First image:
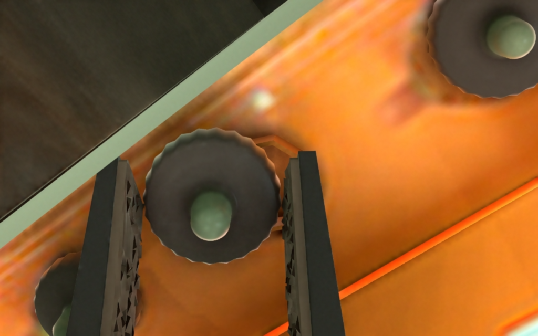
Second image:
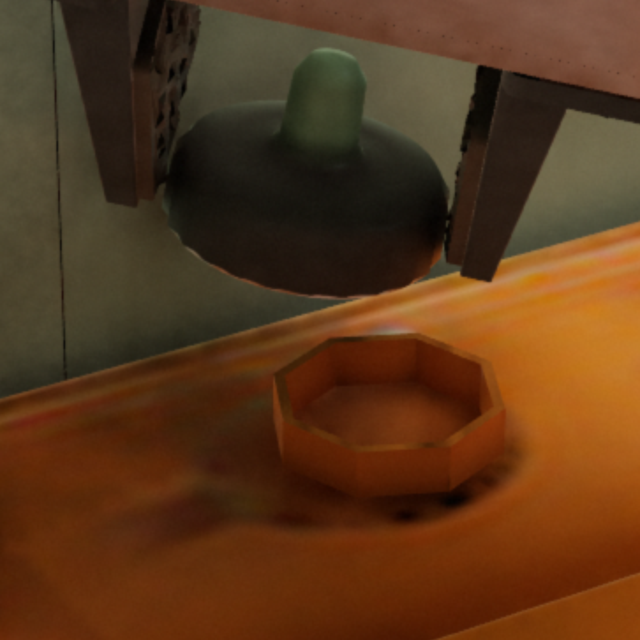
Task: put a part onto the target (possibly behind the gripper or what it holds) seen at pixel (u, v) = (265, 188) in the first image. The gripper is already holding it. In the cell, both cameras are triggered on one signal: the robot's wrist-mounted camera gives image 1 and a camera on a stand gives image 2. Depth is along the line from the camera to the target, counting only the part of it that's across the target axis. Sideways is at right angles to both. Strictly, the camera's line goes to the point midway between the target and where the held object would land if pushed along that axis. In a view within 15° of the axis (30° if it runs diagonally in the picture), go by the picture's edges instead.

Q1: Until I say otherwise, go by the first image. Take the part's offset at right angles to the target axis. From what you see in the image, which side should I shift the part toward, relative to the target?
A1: The right
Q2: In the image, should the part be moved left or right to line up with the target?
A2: Right
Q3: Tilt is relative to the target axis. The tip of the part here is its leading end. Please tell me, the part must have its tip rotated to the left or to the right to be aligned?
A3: To the right.
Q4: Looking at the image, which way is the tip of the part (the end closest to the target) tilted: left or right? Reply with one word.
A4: left
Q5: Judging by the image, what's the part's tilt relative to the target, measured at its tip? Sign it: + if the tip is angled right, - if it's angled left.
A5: -8°
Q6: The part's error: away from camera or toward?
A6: Toward the camera.
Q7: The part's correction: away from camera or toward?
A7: Away from the camera.
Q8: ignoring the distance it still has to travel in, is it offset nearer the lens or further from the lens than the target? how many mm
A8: nearer the lens, 1.2 mm
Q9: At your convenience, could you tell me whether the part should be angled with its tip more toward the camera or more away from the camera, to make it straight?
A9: Toward
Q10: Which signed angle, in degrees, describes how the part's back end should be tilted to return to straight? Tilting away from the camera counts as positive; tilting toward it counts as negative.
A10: +5°
